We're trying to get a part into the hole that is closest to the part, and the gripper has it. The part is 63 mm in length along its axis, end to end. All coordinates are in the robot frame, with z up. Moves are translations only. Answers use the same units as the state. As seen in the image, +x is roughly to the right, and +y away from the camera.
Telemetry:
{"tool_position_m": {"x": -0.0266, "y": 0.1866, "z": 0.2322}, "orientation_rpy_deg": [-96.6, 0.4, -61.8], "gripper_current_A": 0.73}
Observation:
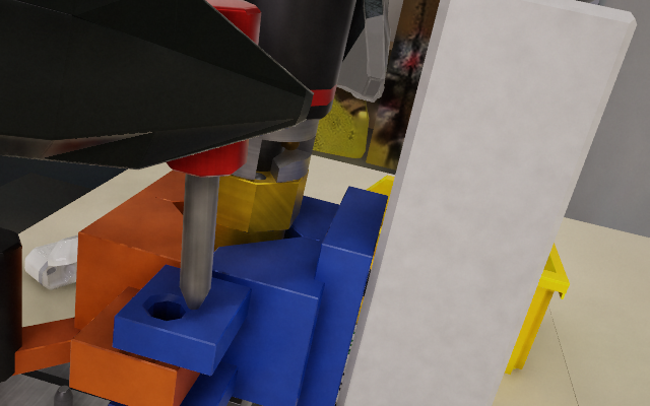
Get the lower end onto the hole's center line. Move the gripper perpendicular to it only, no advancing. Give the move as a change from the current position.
{"x": -0.0056, "y": 0.0005, "z": 0.0000}
